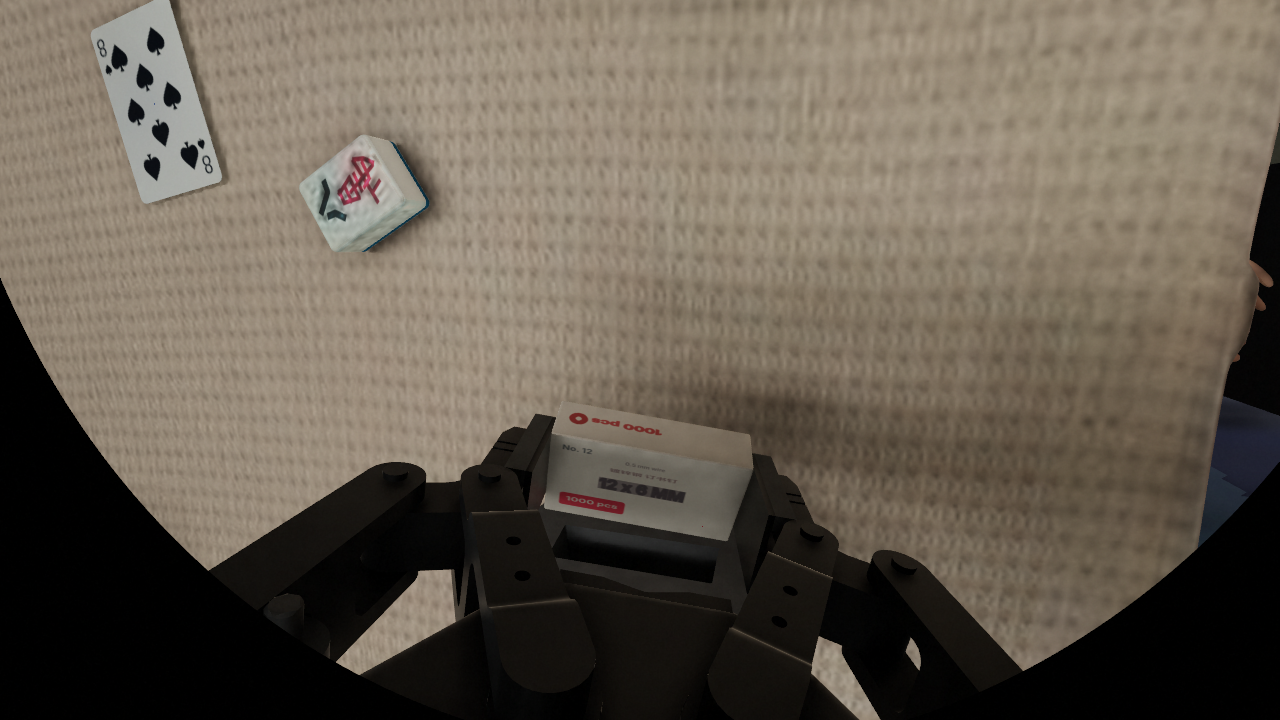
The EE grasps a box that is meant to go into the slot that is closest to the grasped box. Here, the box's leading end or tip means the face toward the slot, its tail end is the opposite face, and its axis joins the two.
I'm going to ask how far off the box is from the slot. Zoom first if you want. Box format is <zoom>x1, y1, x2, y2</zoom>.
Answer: <zoom>460, 300, 860, 700</zoom>
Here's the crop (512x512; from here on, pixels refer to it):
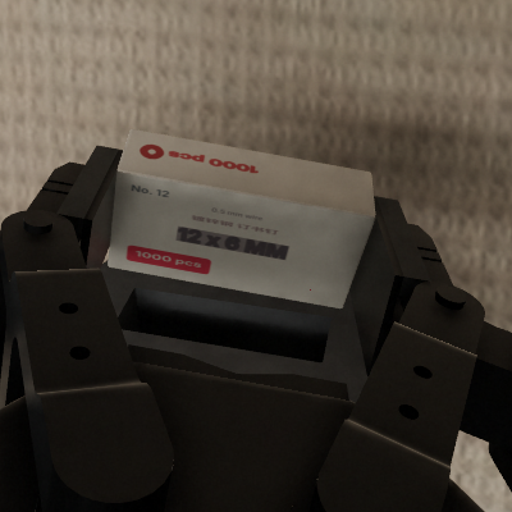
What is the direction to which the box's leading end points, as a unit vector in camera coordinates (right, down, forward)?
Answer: [-0.15, 0.82, 0.55]
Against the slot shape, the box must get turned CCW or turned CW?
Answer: CW
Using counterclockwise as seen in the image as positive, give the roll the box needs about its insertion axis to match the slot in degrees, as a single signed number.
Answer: -10
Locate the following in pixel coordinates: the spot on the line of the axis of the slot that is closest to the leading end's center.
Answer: (216,238)
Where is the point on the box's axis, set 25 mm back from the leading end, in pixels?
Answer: (245,187)
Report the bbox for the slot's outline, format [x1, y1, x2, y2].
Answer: [112, 287, 331, 363]
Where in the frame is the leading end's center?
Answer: (228,264)
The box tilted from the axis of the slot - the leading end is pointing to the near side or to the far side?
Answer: Far side
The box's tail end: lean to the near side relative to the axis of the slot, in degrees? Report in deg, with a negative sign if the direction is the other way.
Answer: 10
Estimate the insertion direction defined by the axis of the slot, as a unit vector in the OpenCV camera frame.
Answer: [0.04, 0.91, 0.42]
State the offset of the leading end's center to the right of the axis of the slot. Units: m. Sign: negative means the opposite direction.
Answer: 0.0024
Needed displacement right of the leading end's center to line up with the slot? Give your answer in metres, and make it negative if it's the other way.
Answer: -0.0024
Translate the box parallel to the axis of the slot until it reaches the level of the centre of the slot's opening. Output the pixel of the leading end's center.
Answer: (232,351)
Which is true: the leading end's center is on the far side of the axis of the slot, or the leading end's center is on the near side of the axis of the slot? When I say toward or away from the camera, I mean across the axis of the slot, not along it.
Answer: Near side
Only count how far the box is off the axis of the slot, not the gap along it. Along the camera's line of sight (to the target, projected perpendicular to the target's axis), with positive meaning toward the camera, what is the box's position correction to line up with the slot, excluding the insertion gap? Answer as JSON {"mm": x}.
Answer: {"mm": -10.4}
